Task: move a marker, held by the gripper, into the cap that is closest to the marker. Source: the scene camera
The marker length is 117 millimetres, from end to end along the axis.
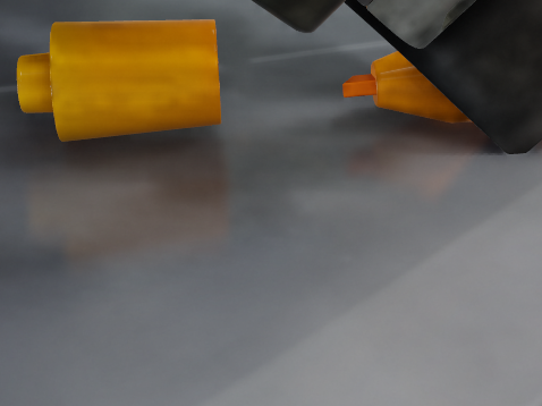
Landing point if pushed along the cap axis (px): [219, 95]
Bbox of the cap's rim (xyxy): [215, 27, 220, 116]
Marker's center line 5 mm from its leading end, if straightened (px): [374, 86]
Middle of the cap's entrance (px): [218, 71]
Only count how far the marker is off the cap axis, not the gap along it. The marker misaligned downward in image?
Yes
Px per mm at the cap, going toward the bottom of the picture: 6.6
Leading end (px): [341, 88]
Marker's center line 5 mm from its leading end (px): [374, 85]
